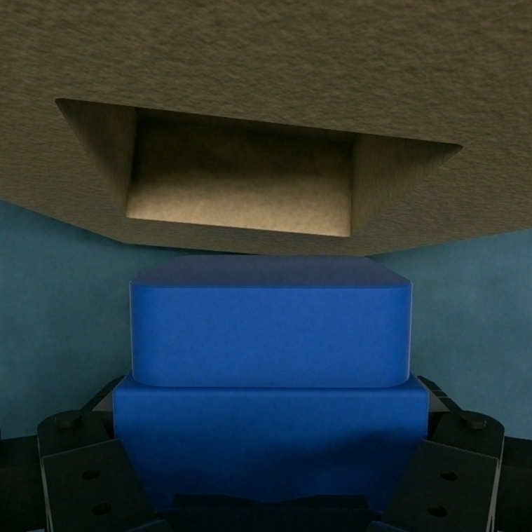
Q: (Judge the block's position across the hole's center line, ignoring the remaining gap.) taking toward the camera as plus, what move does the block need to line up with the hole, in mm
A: +17 mm

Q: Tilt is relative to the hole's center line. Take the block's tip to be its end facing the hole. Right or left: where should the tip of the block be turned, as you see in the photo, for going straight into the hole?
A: right

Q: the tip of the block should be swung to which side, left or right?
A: right

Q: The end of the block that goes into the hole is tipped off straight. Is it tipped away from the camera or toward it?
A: toward

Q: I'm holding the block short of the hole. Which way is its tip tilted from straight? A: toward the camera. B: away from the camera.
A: A

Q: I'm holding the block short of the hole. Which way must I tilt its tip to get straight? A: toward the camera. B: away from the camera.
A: B

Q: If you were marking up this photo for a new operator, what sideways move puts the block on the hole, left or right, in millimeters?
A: Left, 6 mm
